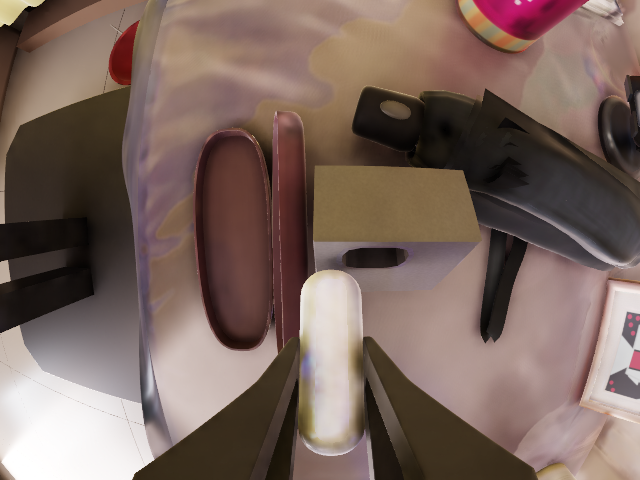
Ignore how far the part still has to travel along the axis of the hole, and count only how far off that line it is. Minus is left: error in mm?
-17.6 mm
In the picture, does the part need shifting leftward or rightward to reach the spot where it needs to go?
It needs shifting rightward.
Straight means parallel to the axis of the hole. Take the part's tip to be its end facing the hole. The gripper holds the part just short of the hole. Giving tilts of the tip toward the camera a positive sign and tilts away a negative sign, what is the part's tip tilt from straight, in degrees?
-2°
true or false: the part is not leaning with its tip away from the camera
false
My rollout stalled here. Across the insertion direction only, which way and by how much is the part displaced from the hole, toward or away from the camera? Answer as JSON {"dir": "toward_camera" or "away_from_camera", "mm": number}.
{"dir": "away_from_camera", "mm": 5.5}
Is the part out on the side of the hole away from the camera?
Yes
